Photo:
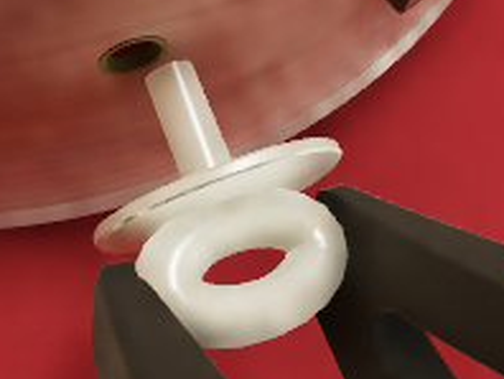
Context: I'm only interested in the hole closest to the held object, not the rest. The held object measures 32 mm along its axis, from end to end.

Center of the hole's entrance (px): (133, 57)
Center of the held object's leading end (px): (168, 72)
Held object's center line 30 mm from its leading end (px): (270, 323)
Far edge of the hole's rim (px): (138, 68)
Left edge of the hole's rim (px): (106, 67)
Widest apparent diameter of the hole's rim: 58 px
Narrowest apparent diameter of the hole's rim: 23 px
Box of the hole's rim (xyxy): [106, 42, 160, 72]
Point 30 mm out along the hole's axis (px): (230, 322)
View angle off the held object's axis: 68°
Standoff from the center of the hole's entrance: 1 mm
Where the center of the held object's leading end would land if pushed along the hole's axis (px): (164, 61)
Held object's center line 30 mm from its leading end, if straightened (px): (266, 325)
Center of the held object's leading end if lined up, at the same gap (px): (137, 69)

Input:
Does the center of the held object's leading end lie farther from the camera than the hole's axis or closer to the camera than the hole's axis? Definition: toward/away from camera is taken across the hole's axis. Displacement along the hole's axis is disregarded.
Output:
Farther

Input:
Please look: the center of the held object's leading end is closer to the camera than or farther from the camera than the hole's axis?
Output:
Farther

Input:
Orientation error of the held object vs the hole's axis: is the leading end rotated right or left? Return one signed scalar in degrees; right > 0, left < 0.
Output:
-1
